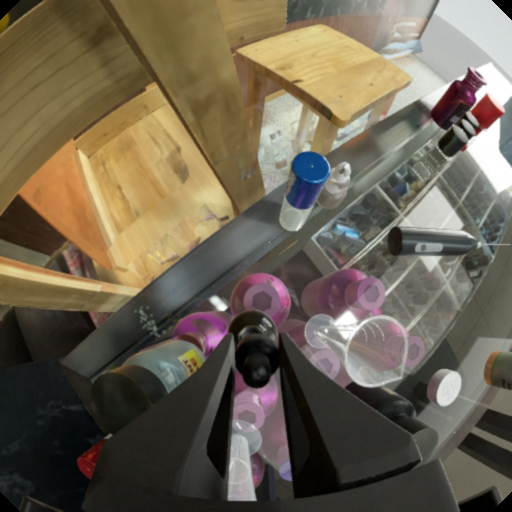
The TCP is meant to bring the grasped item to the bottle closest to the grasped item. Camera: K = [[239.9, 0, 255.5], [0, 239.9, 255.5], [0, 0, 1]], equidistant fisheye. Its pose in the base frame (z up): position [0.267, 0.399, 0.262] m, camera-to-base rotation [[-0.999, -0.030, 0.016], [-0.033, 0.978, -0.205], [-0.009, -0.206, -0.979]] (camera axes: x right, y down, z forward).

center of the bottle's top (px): (251, 340)
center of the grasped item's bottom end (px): (257, 353)
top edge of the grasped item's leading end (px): (257, 332)
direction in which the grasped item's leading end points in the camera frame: [0.01, 0.10, 1.00]
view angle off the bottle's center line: 8.4 deg
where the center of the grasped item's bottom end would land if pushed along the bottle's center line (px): (257, 347)
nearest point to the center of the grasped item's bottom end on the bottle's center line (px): (250, 345)

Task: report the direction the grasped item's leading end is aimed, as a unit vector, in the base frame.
[0.00, -0.11, -0.99]

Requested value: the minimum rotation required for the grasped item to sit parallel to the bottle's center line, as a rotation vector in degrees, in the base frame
[6, 0, 0]

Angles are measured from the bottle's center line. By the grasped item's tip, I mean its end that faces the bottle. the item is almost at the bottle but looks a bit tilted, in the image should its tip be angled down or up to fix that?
its tip should be angled down.

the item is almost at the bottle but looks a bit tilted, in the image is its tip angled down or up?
its tip is angled up.

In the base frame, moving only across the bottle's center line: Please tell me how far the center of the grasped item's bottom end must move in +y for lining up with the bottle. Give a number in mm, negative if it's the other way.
-4.0

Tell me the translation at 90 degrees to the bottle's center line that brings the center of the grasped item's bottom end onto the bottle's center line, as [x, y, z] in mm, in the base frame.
[3.7, -4.0, 0.0]

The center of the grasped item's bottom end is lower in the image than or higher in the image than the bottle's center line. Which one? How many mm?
4.1 mm lower

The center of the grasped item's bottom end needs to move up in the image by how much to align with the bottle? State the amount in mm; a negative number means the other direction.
4.1

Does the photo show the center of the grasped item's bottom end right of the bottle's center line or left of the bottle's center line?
right

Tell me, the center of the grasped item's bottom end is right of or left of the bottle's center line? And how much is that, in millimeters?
3.6 mm right

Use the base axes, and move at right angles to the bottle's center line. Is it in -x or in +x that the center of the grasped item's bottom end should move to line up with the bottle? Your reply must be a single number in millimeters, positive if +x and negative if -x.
3.7
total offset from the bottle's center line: 5.5 mm
